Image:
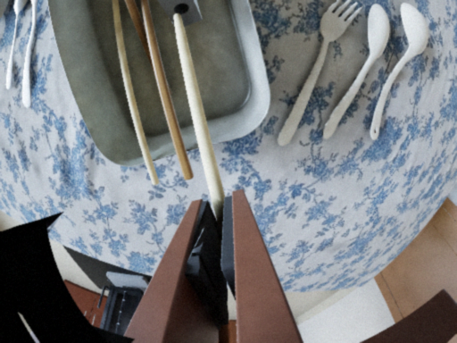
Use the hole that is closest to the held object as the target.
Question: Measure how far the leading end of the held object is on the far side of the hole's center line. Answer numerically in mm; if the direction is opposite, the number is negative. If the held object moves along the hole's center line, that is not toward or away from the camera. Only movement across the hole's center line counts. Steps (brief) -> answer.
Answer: Leading end at (177, 15), hole at (181, 8)
Gap along the axis ≈ 1.0 mm
Pushed straight in, it lands at (176, 14)
Its miss has a component of 4.1 px away from the camera
Scale that way ≈ 1.3 px/mm
Offset = 4.1 / 1.3 = 3.2 mm
So: +3.2
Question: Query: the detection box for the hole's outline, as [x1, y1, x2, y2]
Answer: [173, 3, 188, 14]
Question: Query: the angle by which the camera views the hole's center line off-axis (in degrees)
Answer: 39 deg
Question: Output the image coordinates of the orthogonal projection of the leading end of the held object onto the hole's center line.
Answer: (181, 9)
